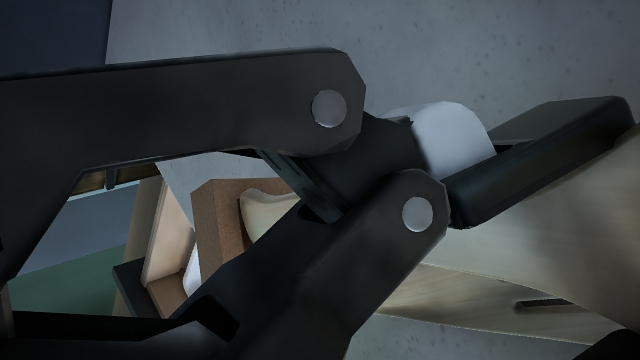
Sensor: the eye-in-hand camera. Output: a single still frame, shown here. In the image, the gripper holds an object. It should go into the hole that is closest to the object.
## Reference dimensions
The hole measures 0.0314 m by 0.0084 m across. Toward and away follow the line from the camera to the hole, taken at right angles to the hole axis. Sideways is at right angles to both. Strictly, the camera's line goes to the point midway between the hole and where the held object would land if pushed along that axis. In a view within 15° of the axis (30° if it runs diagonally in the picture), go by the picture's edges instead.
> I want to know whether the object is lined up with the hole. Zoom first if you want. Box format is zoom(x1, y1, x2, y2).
zoom(190, 180, 340, 330)
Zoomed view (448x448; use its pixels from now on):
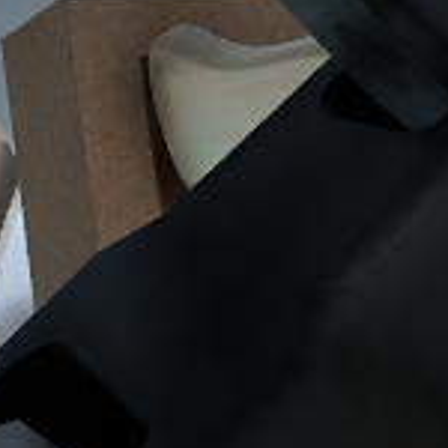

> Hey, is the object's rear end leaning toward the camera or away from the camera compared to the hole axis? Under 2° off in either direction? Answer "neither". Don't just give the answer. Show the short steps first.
Leading end at [172, 115]
30 mm back along its center line: [238, 121]
If it were straight, that would be at [258, 72]
The difference has a component of 36.4 px toward the camera
At about 5.81 px/mm, that's 36.4 / 5.81 = 6.3 mm
Its rear end leans asin(6.3 / 30) = 12° that way, so its leading end points away from the camera
Answer: Toward

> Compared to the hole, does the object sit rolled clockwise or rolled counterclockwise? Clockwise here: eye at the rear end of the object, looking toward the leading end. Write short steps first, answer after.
Across its leading end, its midline runs from [159, 70] to [186, 159]
Matched to the hole, that would run from [170, 68] to [175, 162]
So it's rolled about 15° counterclockwise
Answer: Counterclockwise

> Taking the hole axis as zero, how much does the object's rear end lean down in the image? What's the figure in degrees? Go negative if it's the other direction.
10

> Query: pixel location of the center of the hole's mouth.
[173, 133]

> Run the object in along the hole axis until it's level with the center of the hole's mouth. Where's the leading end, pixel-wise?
[170, 116]
